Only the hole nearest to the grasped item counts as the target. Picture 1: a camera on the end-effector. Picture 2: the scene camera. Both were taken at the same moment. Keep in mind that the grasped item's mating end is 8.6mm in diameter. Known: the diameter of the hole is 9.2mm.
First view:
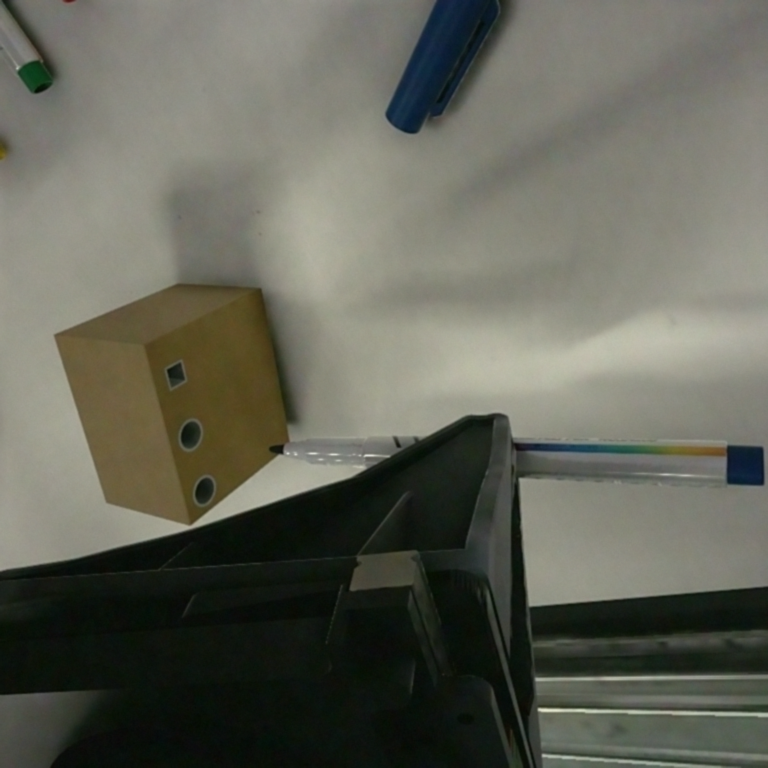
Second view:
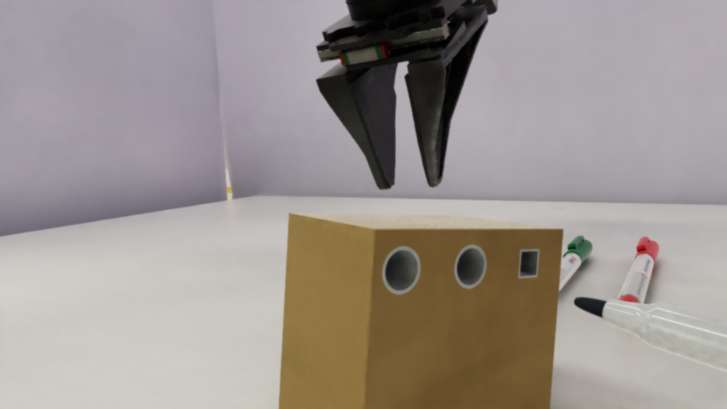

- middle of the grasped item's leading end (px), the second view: [574, 300]
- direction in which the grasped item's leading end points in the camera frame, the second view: [-0.64, -0.14, 0.76]
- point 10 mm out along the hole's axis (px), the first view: [213, 439]
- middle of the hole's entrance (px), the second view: [470, 266]
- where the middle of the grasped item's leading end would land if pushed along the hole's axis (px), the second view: [467, 274]

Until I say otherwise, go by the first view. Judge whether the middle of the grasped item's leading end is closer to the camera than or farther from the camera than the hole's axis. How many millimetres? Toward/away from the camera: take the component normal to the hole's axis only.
2.1 mm farther

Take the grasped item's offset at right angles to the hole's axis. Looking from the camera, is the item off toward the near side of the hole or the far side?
Far side
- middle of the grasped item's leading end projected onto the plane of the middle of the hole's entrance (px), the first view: [195, 435]
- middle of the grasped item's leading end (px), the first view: [269, 449]
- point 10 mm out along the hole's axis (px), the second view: [501, 273]
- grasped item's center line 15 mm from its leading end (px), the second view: [649, 322]
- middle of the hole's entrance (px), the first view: [190, 435]

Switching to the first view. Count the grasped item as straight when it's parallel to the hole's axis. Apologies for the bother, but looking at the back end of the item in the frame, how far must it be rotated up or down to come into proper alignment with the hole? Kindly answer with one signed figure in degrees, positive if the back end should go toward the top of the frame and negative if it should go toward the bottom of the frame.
-7°

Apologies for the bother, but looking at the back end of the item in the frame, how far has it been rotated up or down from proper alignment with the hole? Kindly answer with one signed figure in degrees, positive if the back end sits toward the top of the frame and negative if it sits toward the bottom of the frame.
+7°

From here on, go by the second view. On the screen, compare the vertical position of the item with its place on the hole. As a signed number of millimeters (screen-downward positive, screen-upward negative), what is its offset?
+2.1 mm
